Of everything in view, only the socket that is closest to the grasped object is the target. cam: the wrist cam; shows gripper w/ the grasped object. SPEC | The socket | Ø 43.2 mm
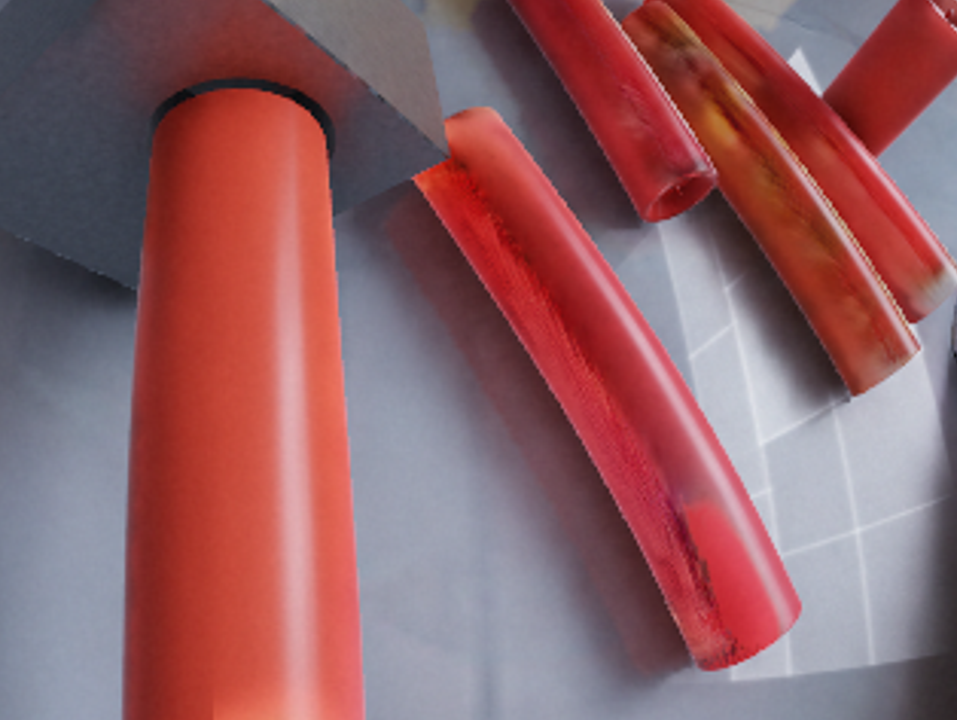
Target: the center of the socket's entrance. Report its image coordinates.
[240, 144]

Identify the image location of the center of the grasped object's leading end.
[239, 147]

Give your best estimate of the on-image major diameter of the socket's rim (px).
191 px

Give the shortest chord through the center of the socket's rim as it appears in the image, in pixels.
122 px

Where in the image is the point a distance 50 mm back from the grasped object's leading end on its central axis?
[235, 352]

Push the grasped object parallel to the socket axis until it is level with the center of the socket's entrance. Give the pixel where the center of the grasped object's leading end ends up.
[239, 136]

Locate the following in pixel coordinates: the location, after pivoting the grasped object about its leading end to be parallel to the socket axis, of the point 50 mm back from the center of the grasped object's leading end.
[234, 354]

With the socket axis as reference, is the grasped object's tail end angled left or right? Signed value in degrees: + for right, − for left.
0

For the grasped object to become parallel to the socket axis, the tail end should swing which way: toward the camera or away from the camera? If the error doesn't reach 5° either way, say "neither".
neither

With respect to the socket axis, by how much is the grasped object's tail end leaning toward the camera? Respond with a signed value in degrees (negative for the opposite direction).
1

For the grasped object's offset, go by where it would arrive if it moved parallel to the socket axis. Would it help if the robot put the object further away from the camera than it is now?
Yes

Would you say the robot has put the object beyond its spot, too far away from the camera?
No

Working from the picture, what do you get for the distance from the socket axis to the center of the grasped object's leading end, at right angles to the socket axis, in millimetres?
2.8 mm
